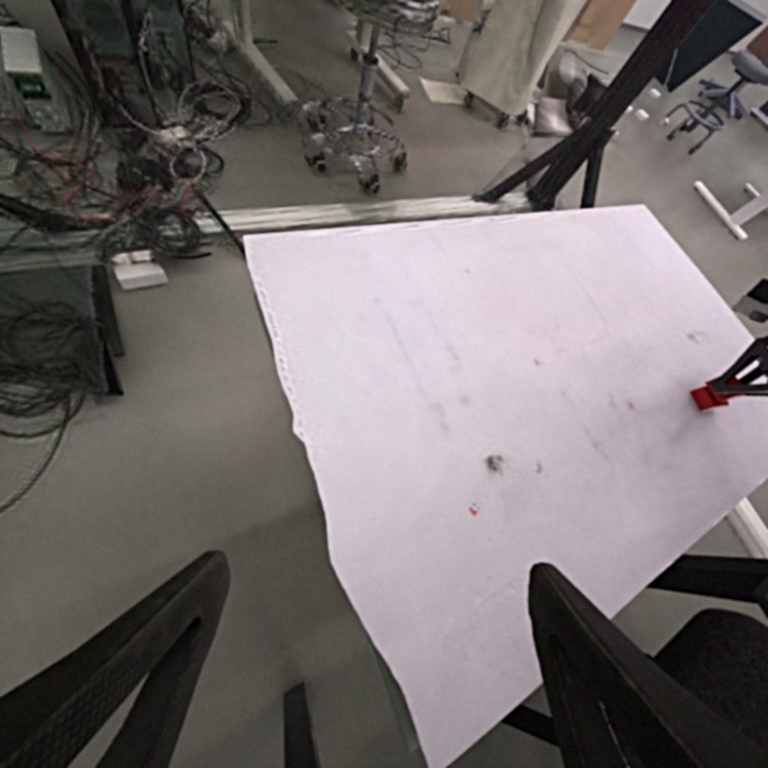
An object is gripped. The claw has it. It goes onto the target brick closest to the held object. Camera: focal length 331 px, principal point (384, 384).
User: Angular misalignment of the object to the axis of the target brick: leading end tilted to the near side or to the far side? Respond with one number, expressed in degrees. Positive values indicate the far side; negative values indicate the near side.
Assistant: -1
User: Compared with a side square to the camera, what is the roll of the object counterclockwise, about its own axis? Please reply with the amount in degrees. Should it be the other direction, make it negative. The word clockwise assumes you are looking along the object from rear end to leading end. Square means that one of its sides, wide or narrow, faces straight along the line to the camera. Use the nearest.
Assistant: -7
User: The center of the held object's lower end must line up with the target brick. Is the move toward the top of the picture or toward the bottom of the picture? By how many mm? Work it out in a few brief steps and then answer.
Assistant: Leading end at (718, 391), target brick at (718, 395)
Gap along the axis ≈ 4.6 mm
Pushed straight on, it lands at (714, 392)
Its miss has a component of 3.8 px toward the top of the picture
Scale that way ≈ 0.78 px/mm
Offset = 3.8 / 0.78 = 4.9 mm
Answer: Down, 4.9 mm
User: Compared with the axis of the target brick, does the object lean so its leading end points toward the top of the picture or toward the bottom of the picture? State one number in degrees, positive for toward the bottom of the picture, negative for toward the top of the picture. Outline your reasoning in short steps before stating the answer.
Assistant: Leading end at (718, 391)
20 mm back along its center line: (734, 384)
If it were straight, that would be at (735, 385)
The difference has a component of 1.3 px toward the top of the picture
At about 0.82 px/mm, that's 1.3 / 0.82 = 1.6 mm
Its rear end leans asin(1.6 / 20) = 5° that way, so its leading end points toward the bottom of the picture
Answer: 5
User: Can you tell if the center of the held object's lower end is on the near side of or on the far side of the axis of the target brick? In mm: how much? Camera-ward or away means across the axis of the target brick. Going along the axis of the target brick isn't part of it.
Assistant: Hard to tell from this view: somewhere between 11.0 mm to the near side and 1.0 mm to the near side. I'd look again from closer, or from another side.
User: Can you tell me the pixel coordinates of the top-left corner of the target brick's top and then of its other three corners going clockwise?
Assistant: (706, 386), (719, 385), (730, 404), (717, 405)
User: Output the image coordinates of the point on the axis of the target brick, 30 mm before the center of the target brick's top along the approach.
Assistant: (744, 386)
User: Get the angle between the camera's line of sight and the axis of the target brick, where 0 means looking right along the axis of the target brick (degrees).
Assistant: 64°
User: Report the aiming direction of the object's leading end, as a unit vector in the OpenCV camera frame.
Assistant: [-0.27, 0.47, 0.84]
